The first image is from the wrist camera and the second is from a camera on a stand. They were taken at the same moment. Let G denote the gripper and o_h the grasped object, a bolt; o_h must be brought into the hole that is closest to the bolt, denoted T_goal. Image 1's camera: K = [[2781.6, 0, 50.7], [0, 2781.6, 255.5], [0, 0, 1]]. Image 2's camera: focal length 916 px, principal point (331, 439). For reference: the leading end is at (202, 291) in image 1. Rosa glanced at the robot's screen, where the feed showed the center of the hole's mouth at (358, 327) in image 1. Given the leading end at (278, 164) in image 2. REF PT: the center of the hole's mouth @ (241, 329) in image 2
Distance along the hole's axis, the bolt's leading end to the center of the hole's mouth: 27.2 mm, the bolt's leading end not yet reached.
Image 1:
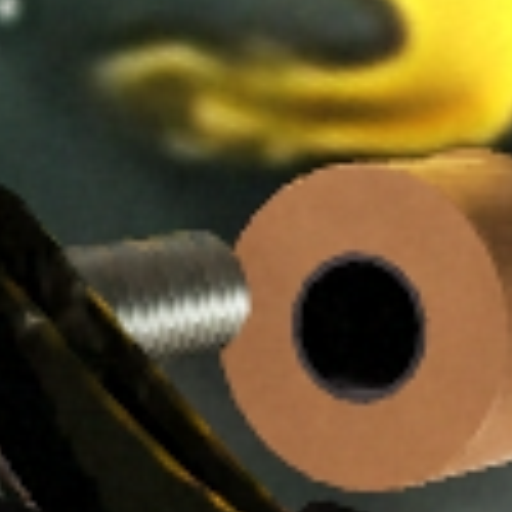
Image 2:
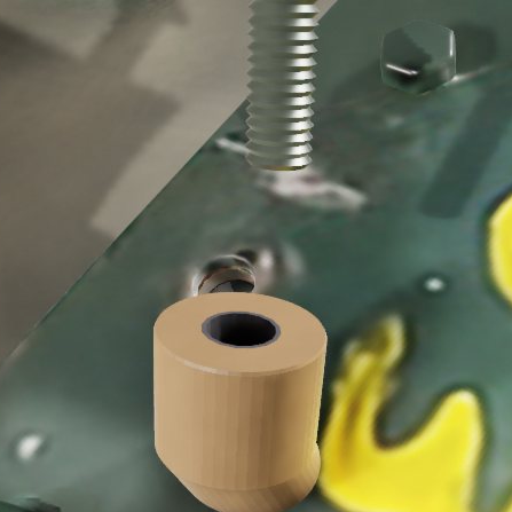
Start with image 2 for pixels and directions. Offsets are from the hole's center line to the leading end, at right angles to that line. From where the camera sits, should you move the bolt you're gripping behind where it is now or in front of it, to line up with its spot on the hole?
Behind
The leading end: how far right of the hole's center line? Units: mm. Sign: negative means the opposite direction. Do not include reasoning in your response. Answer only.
4.1
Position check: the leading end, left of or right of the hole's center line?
Right
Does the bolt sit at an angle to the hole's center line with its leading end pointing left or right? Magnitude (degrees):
2° right
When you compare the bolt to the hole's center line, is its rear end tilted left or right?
Left
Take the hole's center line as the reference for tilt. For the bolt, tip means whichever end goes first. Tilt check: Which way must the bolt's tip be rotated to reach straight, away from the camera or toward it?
The tip must be rotated 5° away from the camera.
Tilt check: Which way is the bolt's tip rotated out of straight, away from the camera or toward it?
The tip is rotated 5° toward the camera.
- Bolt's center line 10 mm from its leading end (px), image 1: (122, 306)
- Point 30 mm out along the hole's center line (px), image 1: (171, 353)
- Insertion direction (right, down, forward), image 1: [0.55, -0.04, 0.83]
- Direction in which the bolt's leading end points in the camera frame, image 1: [0.62, -0.09, 0.78]
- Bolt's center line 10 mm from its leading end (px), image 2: (280, 88)
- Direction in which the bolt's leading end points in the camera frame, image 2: [-0.06, 0.87, 0.48]
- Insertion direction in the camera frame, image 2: [-0.10, 0.82, 0.56]
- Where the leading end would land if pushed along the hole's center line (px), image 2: (266, 337)
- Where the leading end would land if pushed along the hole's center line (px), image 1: (369, 274)
